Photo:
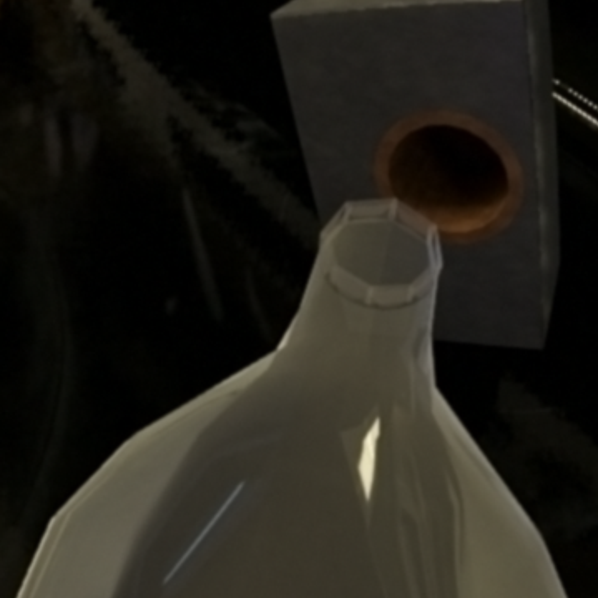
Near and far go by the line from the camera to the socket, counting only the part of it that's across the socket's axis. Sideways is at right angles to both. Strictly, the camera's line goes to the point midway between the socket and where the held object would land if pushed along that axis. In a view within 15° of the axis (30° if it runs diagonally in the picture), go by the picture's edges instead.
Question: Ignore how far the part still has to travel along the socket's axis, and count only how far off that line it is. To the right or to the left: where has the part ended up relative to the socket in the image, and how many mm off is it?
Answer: To the left, 6 mm
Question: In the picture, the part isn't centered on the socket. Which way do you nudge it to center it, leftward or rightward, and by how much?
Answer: Rightward, 6 mm
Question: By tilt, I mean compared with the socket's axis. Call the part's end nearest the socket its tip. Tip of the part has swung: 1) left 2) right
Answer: 1
